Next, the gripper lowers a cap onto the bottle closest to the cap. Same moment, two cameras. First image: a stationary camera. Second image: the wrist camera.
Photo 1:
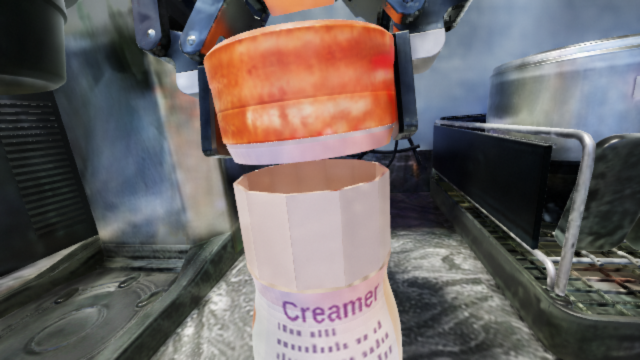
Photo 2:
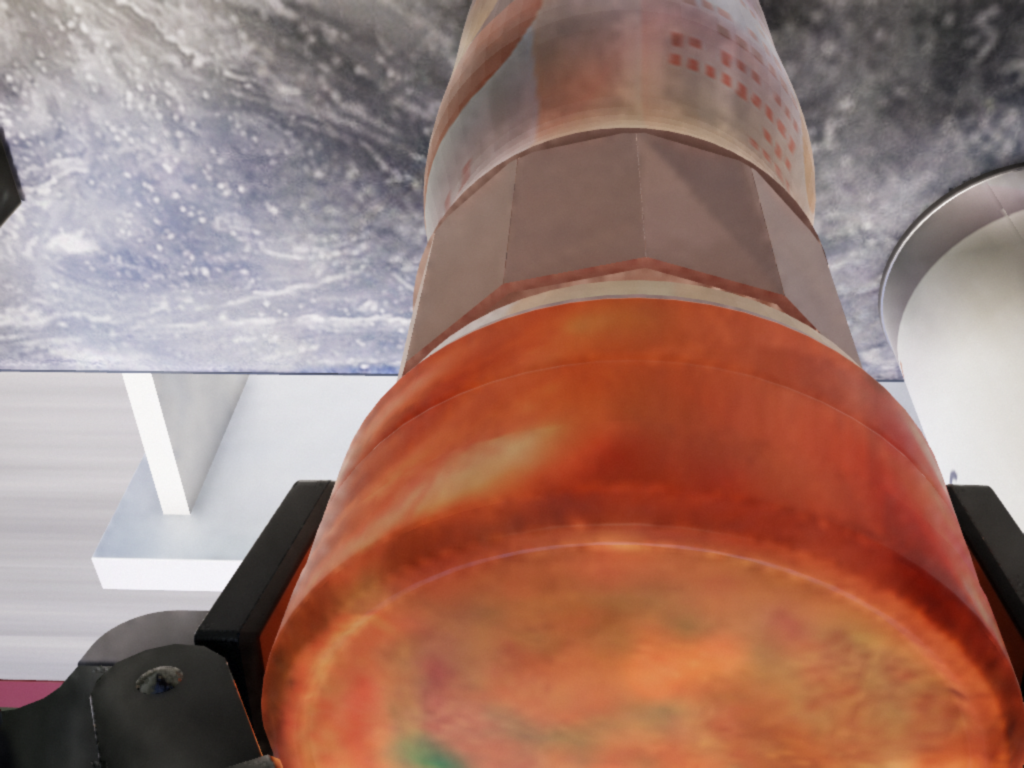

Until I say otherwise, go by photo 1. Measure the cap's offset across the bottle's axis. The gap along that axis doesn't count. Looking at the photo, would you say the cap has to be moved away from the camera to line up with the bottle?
No
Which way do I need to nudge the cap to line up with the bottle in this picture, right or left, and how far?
Left, 1 mm
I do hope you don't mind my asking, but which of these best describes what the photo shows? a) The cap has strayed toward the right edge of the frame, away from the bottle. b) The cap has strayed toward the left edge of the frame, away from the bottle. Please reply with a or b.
a
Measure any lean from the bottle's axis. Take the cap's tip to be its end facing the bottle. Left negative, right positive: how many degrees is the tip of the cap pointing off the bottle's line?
2°
